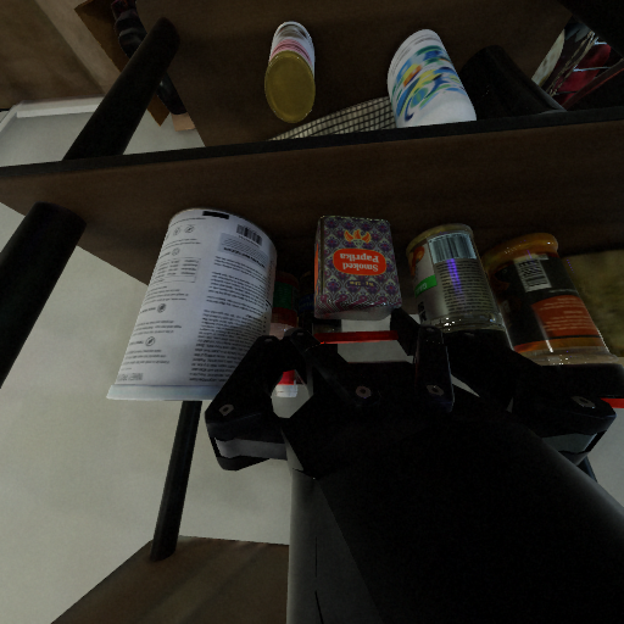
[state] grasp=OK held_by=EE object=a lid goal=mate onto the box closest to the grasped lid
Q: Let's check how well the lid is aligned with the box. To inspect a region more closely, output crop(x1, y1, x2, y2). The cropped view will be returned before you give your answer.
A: crop(290, 230, 460, 400)
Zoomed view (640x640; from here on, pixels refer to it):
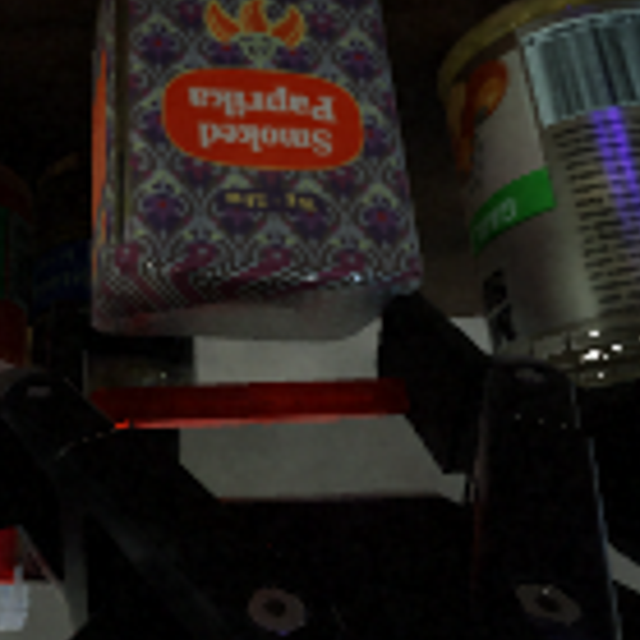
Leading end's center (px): (230, 391)
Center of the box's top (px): (244, 305)
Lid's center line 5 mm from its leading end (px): (232, 414)
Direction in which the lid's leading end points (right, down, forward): [-0.04, -0.98, 0.19]
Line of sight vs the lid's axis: 86 degrees
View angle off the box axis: 69 degrees
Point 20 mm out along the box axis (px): (250, 396)
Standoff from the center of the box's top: 16.6 mm
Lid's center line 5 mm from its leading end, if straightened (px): (231, 413)
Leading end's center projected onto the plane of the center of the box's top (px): (226, 319)
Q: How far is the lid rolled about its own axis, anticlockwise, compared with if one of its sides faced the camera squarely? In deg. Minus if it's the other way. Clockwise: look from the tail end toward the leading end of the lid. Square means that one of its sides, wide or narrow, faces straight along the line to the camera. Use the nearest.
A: -15
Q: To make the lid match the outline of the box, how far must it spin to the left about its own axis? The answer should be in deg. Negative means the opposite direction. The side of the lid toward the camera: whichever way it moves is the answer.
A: 0
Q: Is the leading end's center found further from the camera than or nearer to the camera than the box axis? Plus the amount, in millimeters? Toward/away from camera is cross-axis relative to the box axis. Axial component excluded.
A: Can't tell exactly from this view: somewhere between 2.0 mm nearer and 10.0 mm further. I'd look again from closer, or from another side.
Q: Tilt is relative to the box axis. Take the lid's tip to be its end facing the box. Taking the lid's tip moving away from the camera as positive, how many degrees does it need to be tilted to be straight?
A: 11°
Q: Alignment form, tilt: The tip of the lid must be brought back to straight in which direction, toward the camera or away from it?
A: The tip must be brought back 11° away from the camera.
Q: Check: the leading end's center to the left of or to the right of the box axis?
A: Left
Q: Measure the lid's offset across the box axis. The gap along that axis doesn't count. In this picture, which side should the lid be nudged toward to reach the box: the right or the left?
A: It should be nudged toward the right.
